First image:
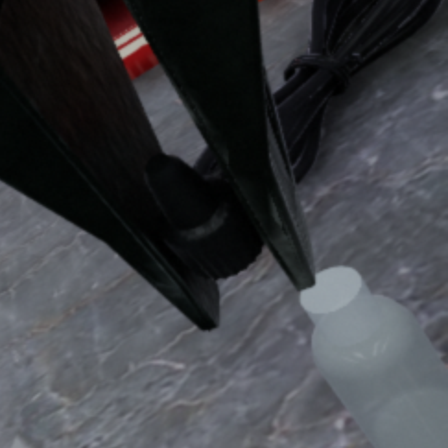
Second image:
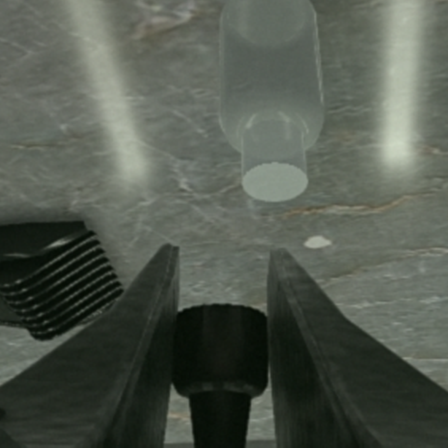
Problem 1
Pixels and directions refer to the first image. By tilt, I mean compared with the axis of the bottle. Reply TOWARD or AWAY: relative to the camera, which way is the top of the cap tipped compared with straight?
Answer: TOWARD
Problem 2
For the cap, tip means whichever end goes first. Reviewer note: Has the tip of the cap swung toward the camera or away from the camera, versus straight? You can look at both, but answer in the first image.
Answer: The tip has swung 11° away from the camera.
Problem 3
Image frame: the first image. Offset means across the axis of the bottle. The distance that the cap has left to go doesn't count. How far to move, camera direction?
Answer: 2.4 mm away from the camera.
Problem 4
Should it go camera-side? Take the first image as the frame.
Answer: No.
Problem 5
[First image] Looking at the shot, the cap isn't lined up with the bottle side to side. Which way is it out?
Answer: Left
